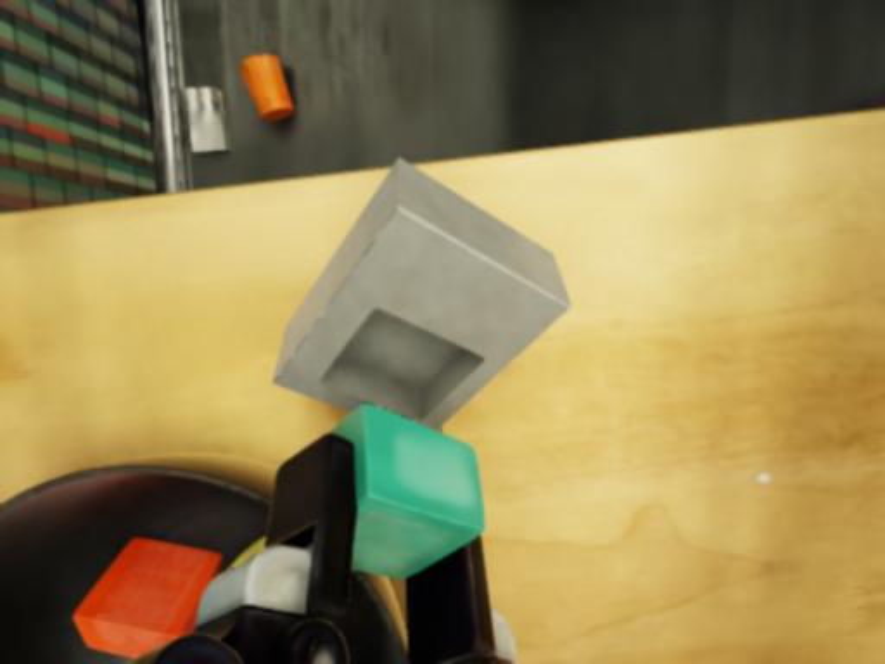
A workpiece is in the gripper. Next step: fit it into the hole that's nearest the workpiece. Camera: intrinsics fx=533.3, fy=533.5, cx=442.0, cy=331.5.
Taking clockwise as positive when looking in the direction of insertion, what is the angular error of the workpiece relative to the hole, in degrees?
6°
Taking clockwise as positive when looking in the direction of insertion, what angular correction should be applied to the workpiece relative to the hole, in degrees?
-6°
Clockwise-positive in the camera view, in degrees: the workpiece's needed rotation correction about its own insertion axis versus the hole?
-6°
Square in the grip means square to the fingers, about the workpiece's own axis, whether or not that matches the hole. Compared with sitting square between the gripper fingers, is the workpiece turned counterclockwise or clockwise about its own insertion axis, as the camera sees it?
Counterclockwise
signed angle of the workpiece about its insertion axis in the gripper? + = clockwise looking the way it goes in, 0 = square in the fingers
-8°
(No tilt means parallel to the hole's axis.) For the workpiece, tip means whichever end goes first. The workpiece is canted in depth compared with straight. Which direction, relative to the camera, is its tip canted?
Toward the camera
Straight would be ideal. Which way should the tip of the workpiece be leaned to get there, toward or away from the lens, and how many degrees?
Away from the lens, 3°
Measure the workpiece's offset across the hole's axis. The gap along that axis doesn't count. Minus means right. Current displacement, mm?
4.1 mm
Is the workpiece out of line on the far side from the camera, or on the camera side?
On the camera side, 2.0 mm.
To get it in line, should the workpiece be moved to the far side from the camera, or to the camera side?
To the far side from the camera, 2.0 mm.
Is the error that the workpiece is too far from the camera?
No
